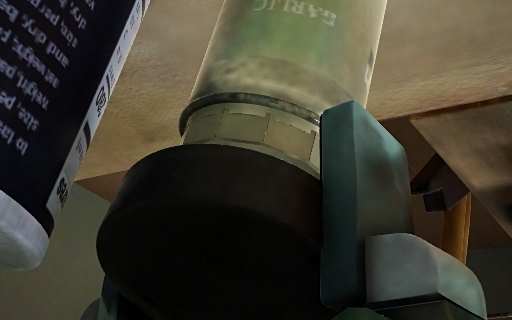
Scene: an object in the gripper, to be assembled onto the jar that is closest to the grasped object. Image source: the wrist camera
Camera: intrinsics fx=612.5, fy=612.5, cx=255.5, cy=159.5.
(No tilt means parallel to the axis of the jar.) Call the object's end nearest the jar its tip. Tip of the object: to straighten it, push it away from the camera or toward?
Toward
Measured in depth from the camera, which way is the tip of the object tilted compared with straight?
Away from the camera
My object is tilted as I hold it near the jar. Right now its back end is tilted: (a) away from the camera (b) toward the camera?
b
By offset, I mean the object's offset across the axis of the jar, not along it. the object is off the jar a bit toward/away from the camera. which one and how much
toward, 28.8 mm
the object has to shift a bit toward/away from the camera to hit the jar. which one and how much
away, 28.8 mm
